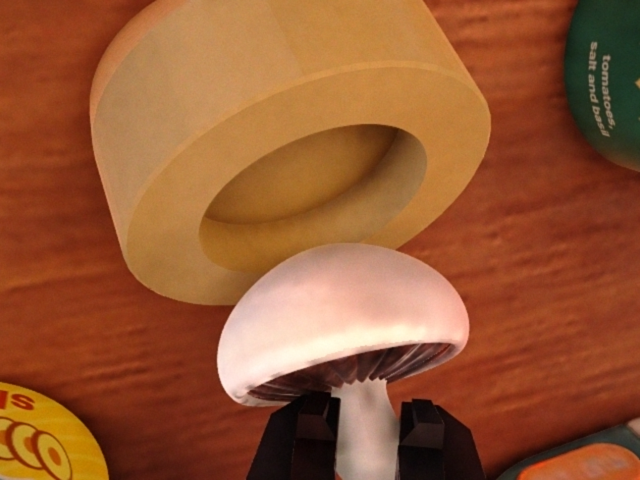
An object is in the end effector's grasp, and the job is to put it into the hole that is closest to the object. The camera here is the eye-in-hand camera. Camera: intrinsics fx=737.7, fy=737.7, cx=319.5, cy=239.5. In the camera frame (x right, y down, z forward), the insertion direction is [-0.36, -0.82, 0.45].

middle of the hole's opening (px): [316, 206]
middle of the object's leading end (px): [320, 250]
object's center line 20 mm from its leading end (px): [345, 353]
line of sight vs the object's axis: 71°
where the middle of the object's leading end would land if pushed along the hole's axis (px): [317, 242]
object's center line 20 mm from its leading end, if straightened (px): [361, 344]
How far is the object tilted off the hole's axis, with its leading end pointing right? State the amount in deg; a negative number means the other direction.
+10
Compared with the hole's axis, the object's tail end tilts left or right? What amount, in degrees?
10° left
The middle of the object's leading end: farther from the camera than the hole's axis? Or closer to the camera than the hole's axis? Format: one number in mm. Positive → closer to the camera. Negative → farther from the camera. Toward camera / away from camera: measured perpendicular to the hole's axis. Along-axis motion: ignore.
-12.6
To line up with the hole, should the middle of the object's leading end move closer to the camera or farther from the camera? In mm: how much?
12.6 mm closer
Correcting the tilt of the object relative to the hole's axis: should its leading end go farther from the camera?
yes
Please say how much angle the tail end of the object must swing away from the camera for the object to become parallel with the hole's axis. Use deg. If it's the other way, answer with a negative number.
-7
